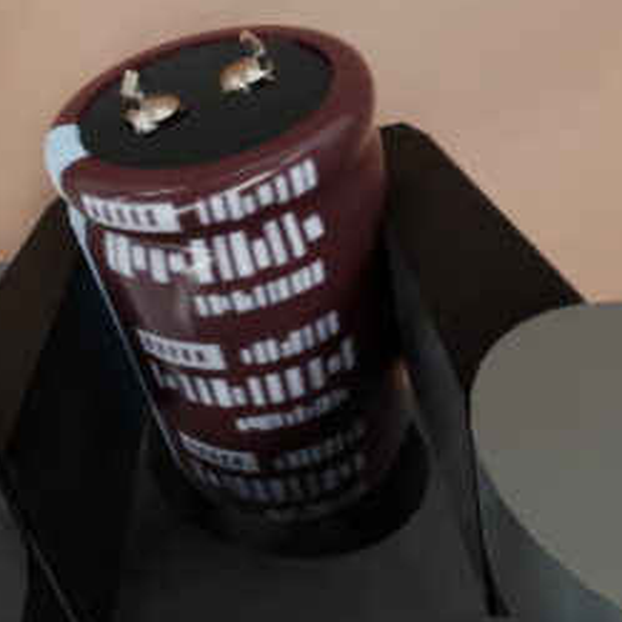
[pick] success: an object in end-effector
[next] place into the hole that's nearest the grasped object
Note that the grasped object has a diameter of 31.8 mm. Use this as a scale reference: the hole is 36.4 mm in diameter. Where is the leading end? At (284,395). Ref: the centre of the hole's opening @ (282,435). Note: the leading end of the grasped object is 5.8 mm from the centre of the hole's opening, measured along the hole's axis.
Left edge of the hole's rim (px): (148,423)
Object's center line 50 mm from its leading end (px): (191,54)
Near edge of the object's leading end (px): (291,526)
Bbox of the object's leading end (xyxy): [167, 302, 411, 525]
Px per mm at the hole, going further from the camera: 5.2
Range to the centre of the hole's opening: 9.3 cm
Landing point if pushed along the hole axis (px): (283,434)
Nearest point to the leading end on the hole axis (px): (283,396)
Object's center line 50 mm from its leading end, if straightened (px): (290,8)
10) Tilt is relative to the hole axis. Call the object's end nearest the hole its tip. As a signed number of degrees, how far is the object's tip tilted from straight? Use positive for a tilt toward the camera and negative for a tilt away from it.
-20.5°
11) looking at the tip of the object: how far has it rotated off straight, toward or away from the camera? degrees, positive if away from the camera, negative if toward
+20.5°
